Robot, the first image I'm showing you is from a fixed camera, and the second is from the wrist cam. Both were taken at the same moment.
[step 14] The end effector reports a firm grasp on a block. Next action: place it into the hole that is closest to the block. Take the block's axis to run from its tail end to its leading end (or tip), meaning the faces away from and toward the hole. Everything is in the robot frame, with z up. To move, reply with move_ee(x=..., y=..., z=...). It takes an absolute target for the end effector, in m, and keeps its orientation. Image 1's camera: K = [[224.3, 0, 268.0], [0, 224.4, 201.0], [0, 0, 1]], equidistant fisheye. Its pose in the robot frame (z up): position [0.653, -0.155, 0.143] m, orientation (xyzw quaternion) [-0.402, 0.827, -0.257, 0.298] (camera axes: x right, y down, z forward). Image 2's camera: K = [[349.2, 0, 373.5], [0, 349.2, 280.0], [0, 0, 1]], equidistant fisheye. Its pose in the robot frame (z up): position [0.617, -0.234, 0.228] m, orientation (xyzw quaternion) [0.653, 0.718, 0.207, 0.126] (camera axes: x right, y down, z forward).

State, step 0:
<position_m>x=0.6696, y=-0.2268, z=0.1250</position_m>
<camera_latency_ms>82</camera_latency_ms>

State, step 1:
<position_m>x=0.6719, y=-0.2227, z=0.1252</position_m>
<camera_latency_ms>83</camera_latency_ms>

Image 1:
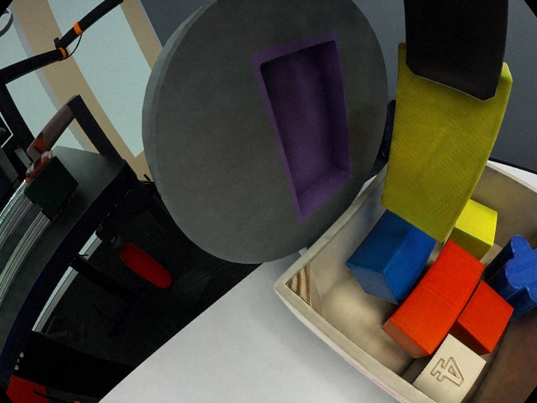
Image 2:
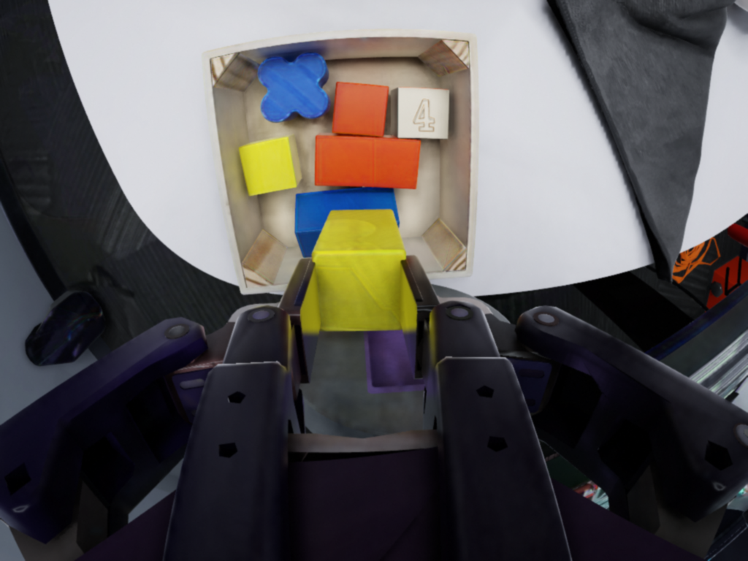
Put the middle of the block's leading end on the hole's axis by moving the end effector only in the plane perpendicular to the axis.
move_ee(x=0.6696, y=-0.2037, z=0.1221)
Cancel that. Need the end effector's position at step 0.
x=0.6696, y=-0.2268, z=0.1250
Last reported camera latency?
83 ms
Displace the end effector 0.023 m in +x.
move_ee(x=0.6949, y=-0.2227, z=0.1252)
